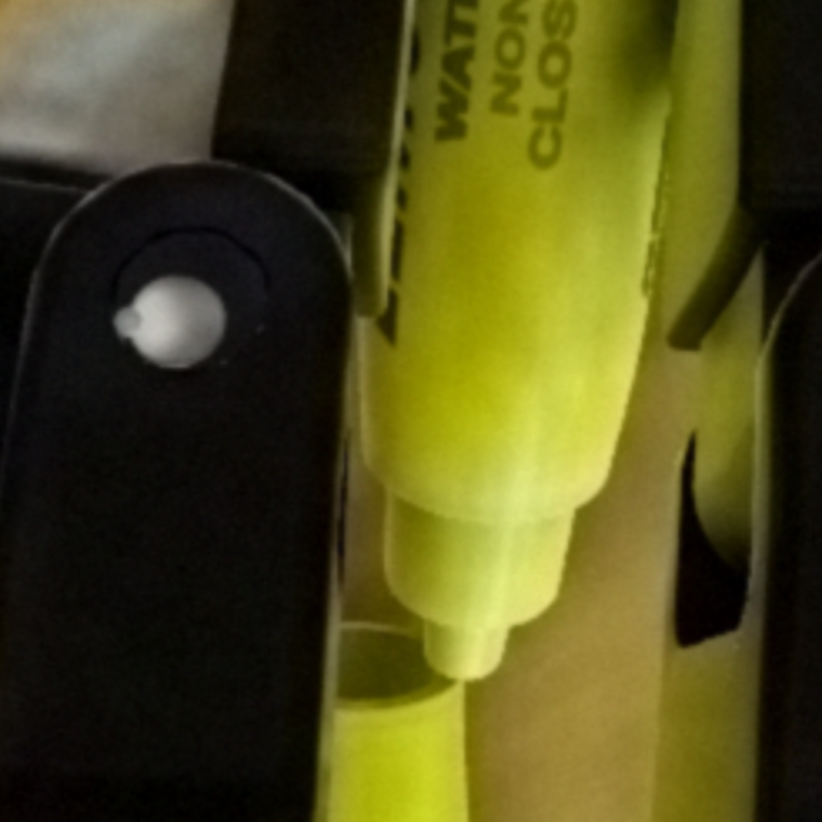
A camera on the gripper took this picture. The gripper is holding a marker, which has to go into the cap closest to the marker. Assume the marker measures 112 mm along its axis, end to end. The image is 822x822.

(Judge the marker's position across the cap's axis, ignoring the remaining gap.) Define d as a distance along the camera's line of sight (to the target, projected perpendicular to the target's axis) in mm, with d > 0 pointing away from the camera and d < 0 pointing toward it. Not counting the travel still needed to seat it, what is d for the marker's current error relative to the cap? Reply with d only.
-3.4
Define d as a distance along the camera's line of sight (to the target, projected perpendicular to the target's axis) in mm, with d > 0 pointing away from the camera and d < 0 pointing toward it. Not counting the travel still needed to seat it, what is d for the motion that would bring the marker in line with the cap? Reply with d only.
3.4
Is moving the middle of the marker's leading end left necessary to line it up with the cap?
yes
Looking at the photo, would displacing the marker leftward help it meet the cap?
Yes
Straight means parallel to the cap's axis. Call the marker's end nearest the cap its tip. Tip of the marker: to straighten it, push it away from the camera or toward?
Toward
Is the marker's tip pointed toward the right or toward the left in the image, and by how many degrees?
Toward the left, 3°
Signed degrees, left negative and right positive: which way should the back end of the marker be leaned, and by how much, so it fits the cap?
-3°
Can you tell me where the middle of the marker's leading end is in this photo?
(459, 677)
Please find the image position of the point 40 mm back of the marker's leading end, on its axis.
(518, 161)
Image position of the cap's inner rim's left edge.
(264, 659)
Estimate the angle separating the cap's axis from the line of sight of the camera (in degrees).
66°
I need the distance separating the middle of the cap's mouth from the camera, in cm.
12.7 cm
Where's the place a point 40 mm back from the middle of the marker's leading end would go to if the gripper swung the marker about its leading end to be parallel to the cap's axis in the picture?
(475, 116)
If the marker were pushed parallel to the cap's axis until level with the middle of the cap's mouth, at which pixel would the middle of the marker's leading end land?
(459, 684)
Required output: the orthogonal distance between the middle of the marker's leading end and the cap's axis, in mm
8.2 mm
